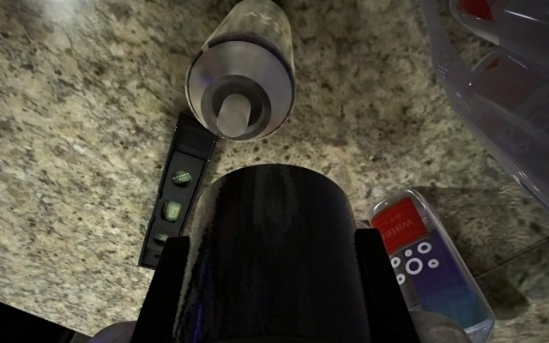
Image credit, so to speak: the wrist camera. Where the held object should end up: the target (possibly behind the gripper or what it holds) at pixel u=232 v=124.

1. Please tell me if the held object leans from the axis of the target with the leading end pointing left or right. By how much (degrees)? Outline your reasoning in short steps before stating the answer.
Leading end at [274, 223]
30 mm back along its center line: [273, 311]
If it were straight, that would be at [272, 305]
The difference has a component of 2.9 px right
At about 3.81 px/mm, that's 2.9 / 3.81 = 0.8 mm
Its tail end leans asin(0.8 / 30) = 2° that way, so its leading end points left
=> left, 2°
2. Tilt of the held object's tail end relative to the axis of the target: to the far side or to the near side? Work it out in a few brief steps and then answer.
If it were straight, the held object would be seen about 44° from end-on
It's seen about 50° from end-on
Its tail end leans 50 - 44 = 6° to the far side, so its leading end points to the near side
=> far side
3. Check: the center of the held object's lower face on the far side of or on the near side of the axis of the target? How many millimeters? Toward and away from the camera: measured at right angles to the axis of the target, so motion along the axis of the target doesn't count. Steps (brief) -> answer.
Leading end at [274, 223], target at [232, 124]
Gap along the axis ≈ 33.9 mm
Pushed straight on, it lands at [275, 166]
Its miss has a component of 35.9 px to the far side
Scale that way ≈ 2.13 px/mm
Offset = 35.9 / 2.13 = 16.9 mm
=> far side, 16.9 mm
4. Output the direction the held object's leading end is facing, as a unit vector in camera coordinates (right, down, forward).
[0.00, -0.65, 0.76]
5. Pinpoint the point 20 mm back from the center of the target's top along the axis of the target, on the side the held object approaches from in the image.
[224, 151]
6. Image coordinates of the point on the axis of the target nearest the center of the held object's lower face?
[218, 175]
